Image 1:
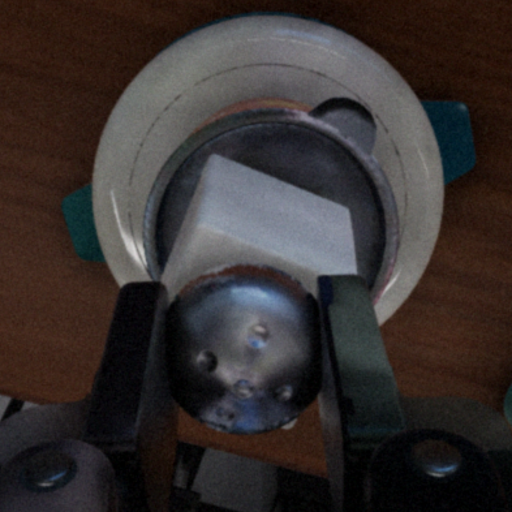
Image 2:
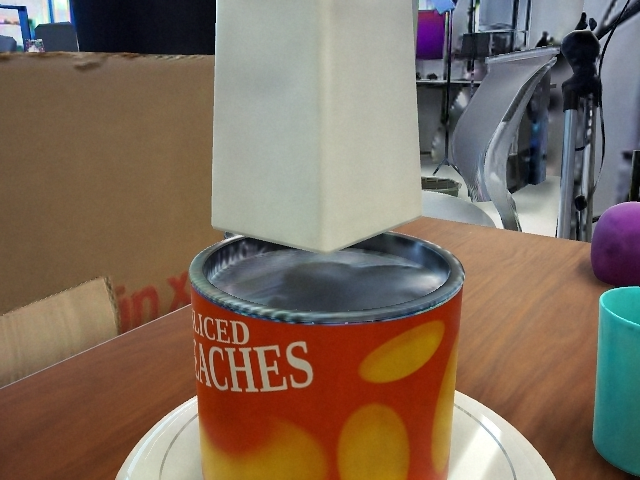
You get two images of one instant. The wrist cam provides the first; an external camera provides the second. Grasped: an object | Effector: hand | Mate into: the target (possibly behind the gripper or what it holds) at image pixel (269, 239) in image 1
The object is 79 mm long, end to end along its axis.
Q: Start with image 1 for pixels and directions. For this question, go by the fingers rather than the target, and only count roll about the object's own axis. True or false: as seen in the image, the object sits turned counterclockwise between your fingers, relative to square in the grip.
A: False
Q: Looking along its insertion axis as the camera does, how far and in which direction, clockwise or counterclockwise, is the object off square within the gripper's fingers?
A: It's 25° clockwise off square in the fingers.
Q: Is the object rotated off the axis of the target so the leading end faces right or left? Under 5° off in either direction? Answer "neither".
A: neither
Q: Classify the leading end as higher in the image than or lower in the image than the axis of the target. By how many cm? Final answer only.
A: Higher, 0.1 cm
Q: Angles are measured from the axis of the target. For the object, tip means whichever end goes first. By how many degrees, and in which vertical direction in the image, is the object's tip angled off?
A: 2° down
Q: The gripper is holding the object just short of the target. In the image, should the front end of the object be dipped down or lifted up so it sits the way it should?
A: up
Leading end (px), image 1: (252, 247)
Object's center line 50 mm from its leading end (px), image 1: (248, 310)
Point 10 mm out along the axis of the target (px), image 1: (270, 250)
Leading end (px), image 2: (318, 224)
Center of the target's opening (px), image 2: (326, 261)
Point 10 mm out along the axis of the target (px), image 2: (326, 220)
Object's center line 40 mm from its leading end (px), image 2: (311, 40)
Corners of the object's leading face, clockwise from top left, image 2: (208, 230), (312, 200), (425, 218), (326, 258)
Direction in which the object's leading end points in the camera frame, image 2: [0.03, 0.96, 0.28]
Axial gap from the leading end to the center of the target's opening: 1.0 cm
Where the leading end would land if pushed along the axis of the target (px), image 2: (318, 266)
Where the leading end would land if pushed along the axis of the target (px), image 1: (253, 237)
